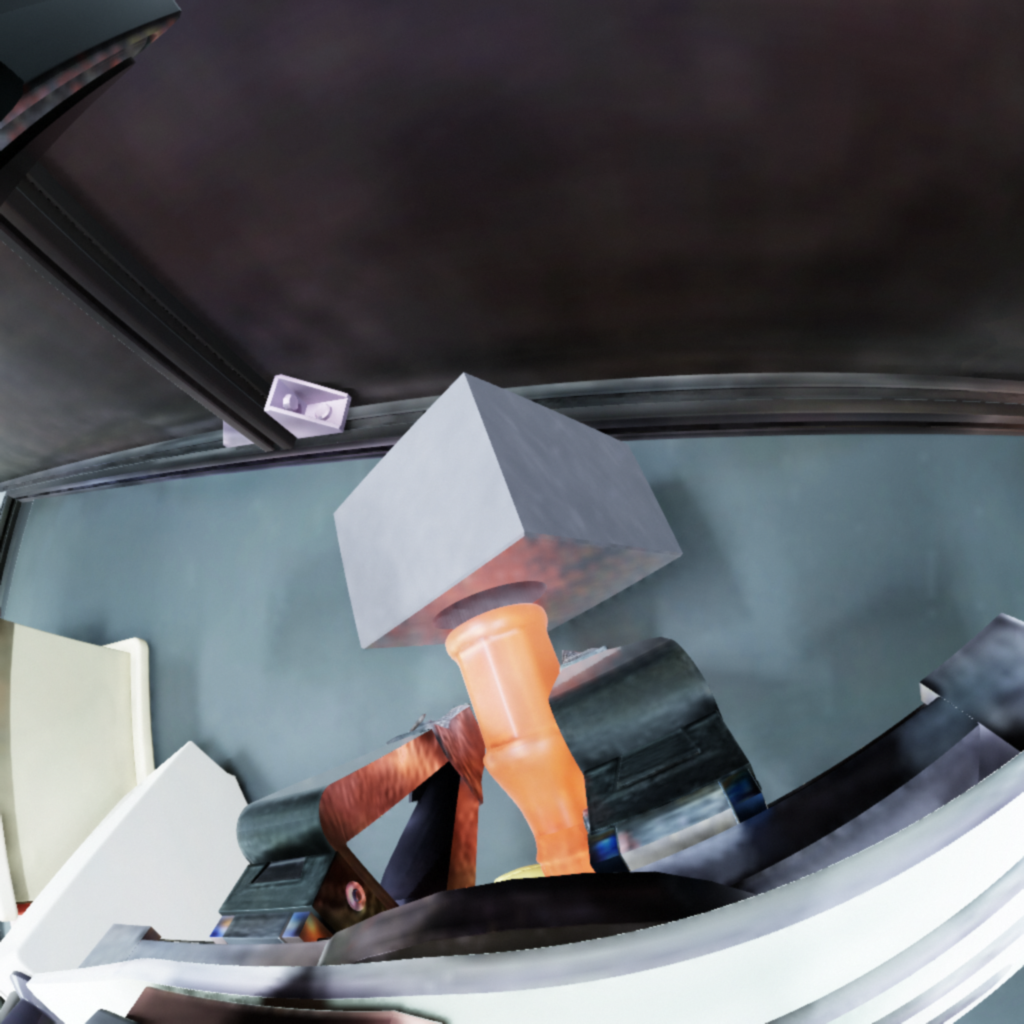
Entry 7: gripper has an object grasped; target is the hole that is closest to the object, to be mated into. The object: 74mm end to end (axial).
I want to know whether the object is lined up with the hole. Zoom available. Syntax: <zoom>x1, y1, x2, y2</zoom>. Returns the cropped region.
<zoom>320, 510, 720, 910</zoom>
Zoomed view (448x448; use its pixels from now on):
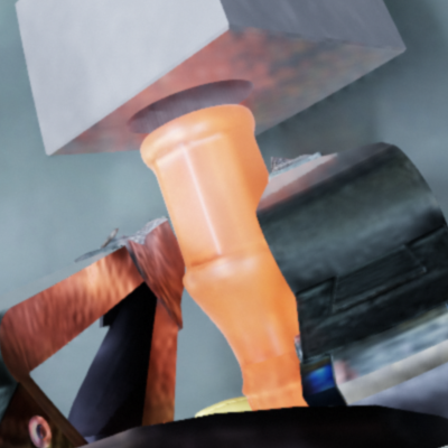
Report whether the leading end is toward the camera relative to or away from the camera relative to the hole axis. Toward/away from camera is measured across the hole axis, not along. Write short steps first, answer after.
Leading end at (194, 128), hole at (190, 108)
Gap along the axis ≈ 1.4 mm
Pushed straight in, it lands at (192, 123)
Its miss has a component of 14.3 px away from the camera
Scale that way ≈ 1.06 px/mm
Offset = 14.3 / 1.06 = 13.5 mm
Answer: Away
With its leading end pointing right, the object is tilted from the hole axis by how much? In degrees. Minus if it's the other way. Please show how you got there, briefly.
Leading end at (194, 128)
50 mm back along its center line: (263, 313)
If it were straight, that would be at (259, 313)
The difference has a component of 3.8 px right
At about 4.2 px/mm, that's 3.8 / 4.2 = 0.9 mm
Its rear end leans asin(0.9 / 50) = 1° that way, so its leading end points left
Answer: -1
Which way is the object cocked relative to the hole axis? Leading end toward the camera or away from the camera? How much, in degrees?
3° away
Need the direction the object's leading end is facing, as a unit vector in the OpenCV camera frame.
[-0.33, -0.82, 0.47]
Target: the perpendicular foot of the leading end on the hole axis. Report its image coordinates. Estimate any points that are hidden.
(192, 114)
